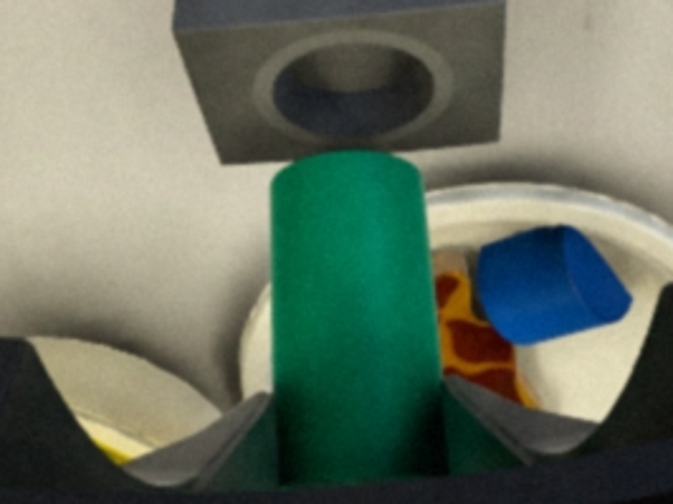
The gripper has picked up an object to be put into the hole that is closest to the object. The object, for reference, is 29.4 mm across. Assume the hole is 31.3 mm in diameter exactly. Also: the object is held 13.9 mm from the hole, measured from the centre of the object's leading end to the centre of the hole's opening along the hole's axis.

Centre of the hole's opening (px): (353, 93)
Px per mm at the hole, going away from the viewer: 3.0
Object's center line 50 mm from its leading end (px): (360, 438)
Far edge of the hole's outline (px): (355, 137)
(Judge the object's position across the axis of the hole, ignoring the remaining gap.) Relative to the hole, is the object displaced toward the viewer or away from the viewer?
Away from the viewer
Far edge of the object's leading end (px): (347, 214)
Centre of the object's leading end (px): (346, 184)
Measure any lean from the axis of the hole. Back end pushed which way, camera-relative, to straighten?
Toward the camera.
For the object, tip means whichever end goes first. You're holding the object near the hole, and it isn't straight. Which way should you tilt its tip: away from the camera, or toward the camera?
away
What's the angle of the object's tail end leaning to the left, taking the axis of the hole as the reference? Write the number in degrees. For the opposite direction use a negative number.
-1
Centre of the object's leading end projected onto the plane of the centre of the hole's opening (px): (343, 124)
